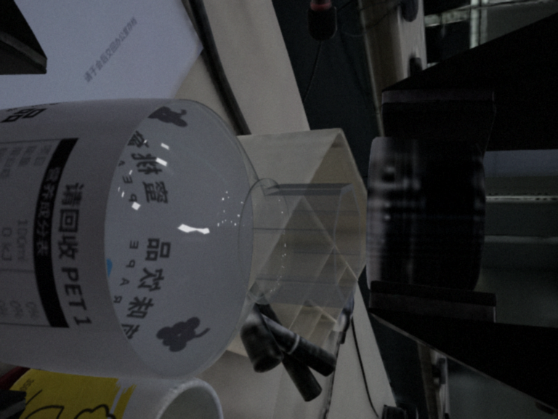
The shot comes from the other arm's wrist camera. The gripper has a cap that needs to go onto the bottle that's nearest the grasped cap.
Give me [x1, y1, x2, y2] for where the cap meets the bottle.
[238, 60, 558, 380]
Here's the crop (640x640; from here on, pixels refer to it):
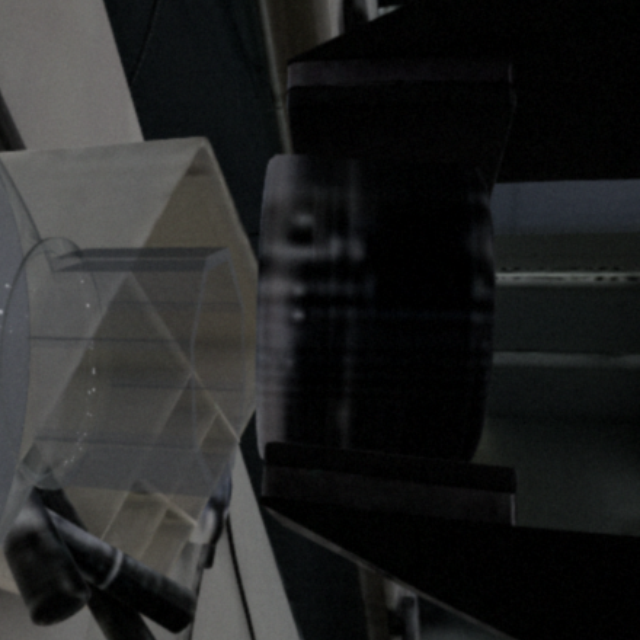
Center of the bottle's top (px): [221, 368]
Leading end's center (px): [267, 308]
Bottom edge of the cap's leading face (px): [262, 461]
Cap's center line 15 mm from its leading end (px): [418, 313]
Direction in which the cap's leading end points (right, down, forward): [-0.97, -0.03, 0.25]
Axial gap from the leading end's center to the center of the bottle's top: 0.4 cm
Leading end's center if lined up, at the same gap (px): [263, 369]
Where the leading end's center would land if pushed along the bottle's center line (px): [225, 308]
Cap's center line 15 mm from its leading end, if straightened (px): [419, 310]

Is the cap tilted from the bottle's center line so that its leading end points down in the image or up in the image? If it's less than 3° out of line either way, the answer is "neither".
neither

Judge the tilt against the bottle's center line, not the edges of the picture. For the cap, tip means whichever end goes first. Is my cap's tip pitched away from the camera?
No.

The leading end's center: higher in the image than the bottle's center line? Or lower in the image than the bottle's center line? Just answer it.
Higher

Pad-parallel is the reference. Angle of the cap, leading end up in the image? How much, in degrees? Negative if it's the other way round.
0.1
